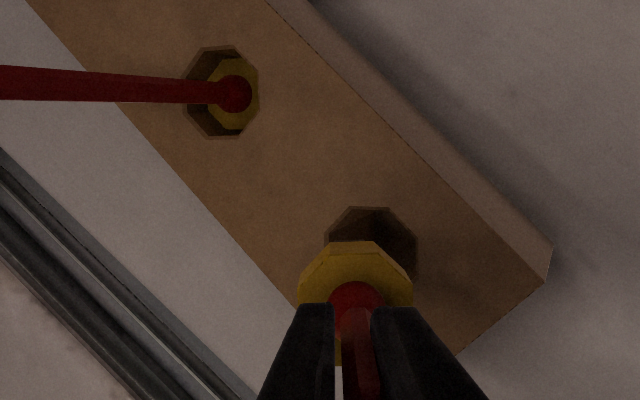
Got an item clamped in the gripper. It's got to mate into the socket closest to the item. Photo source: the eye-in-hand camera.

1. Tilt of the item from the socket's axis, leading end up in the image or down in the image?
down

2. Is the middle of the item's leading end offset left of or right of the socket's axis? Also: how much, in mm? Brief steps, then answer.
Leading end at (350, 273), socket at (369, 255)
Gap along the axis ≈ 18.6 mm
Pushed straight in, it lands at (376, 256)
Its miss has a component of 6.3 px right
Scale that way ≈ 3.66 px/mm
Offset = 6.3 / 3.66 = 1.7 mm
Answer: 1.7 mm right

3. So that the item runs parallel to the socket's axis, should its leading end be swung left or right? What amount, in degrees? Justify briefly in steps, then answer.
Leading end at (350, 273)
50 mm back along its center line: (361, 348)
If it were straight, that would be at (234, 353)
The difference has a component of 116.8 px right
At about 6.01 px/mm, that's 116.8 / 6.01 = 19.4 mm
Its back end leans asin(19.4 / 50) = 23° that way, so its leading end points left
Answer: 23 degrees right
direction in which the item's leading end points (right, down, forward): [0.02, -0.10, 1.00]
